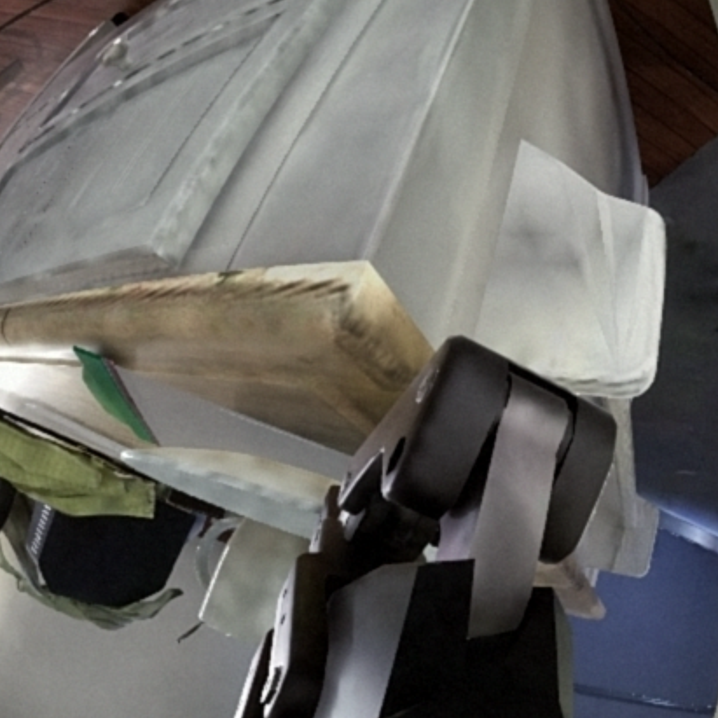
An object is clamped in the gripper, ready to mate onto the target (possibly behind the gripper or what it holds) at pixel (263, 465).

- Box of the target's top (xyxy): [43, 337, 521, 528]
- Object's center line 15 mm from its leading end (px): [306, 522]
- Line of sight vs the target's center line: 82°
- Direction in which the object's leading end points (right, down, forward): [0.30, -0.92, 0.24]
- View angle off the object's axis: 82°
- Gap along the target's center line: 4.1 mm
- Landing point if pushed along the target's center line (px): [320, 482]
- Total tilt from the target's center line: 1°
